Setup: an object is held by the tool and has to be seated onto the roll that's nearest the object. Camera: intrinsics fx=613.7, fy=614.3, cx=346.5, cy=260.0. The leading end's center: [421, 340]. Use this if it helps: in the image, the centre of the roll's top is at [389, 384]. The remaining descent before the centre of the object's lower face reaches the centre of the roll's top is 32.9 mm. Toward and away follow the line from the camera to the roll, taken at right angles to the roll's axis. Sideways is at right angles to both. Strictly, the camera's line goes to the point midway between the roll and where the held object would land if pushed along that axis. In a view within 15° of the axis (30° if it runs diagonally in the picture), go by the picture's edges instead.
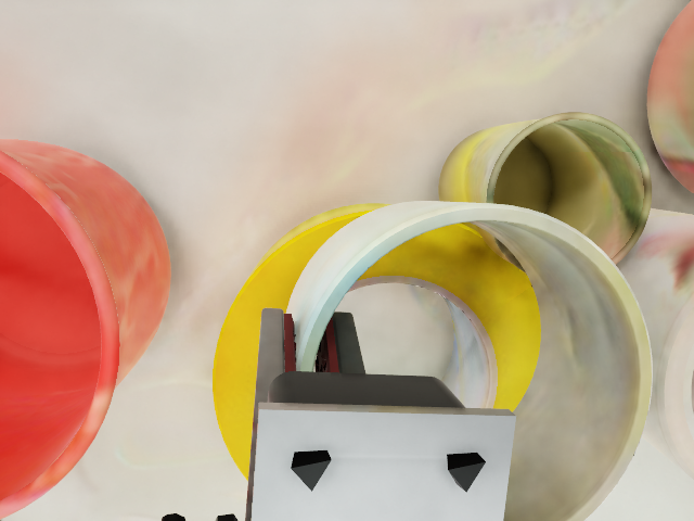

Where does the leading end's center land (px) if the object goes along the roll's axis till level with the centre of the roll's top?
[405, 314]
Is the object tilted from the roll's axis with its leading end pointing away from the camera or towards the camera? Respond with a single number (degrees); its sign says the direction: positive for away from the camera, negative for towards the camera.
1
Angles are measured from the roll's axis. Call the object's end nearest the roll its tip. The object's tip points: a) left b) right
a
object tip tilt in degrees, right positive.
-5
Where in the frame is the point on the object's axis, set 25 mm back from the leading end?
[445, 360]
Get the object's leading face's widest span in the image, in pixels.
277
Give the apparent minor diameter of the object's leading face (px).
262
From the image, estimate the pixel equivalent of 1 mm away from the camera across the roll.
2.4
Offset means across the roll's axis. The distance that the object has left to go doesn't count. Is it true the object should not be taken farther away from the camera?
No
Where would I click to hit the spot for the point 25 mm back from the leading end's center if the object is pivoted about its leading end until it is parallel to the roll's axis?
[438, 365]
